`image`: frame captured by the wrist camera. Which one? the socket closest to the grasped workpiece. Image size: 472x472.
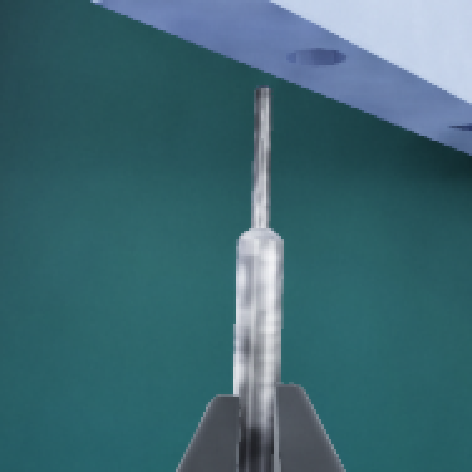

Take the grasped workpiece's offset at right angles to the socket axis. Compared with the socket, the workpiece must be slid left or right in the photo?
Right
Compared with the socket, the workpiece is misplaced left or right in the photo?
Left
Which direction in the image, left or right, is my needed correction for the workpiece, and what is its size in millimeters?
Right, 7 mm
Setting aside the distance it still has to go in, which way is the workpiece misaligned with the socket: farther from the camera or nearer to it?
Farther
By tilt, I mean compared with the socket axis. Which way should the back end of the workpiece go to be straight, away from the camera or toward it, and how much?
Toward the camera, 7.8 degrees.
